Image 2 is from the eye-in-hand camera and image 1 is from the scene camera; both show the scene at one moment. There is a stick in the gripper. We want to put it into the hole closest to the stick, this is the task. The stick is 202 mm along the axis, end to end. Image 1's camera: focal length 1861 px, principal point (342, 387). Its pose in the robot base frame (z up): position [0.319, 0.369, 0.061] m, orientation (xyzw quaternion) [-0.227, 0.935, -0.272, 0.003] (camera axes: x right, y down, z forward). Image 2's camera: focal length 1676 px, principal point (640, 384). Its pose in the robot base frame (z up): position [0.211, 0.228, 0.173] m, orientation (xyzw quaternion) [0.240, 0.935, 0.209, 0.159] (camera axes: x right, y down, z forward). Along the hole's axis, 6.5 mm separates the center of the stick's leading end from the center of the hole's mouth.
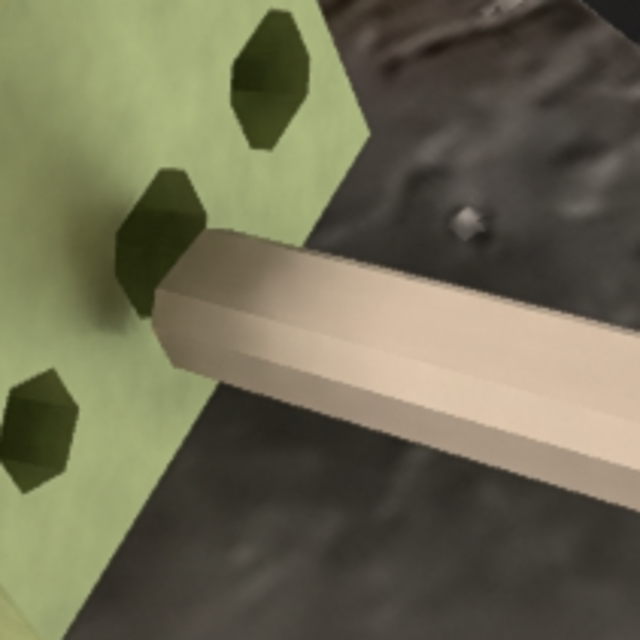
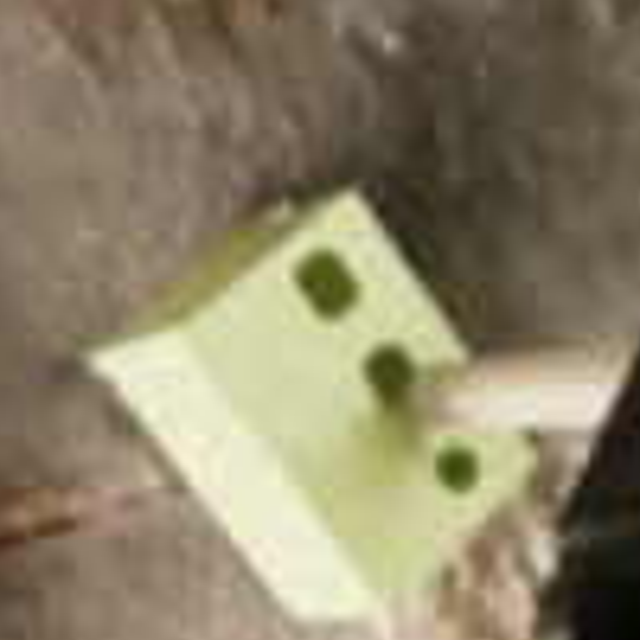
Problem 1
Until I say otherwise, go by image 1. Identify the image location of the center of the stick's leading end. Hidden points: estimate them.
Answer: (200, 297)

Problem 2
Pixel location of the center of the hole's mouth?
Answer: (162, 243)

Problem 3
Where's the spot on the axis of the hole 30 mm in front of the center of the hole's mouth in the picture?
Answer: (505, 286)

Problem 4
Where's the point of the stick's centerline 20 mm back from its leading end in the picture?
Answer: (420, 358)

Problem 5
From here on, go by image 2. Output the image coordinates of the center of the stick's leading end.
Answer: (431, 397)

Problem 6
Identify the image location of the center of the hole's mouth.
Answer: (393, 378)

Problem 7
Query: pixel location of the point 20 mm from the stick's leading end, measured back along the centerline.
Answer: (512, 392)

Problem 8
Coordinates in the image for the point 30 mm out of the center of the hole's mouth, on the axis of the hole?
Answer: (499, 353)

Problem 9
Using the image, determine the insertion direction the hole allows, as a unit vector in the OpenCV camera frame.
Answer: [-0.65, 0.12, 0.75]

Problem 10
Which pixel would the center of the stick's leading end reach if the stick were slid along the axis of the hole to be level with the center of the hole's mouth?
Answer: (409, 402)

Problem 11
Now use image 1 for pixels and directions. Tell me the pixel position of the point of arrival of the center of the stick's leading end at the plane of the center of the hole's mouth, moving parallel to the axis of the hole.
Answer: (131, 287)

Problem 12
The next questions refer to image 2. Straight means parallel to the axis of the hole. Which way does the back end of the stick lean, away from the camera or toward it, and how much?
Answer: Away from the camera, 4.0 degrees.

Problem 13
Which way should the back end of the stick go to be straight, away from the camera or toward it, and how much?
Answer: Toward the camera, 4.0 degrees.

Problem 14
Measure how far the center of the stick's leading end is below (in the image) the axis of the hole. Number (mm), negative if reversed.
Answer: 4.4

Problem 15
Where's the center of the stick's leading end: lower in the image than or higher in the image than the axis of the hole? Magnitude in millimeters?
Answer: Lower, 4.4 mm

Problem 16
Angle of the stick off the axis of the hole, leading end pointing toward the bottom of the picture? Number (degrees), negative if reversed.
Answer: -5.3

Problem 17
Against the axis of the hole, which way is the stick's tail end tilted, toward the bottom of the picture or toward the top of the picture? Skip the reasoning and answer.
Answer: Down

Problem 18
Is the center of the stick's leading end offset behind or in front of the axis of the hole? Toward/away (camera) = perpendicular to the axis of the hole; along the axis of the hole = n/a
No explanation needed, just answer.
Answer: Behind

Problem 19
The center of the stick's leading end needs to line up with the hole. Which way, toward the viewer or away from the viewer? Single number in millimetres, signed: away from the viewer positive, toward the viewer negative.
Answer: -2.0
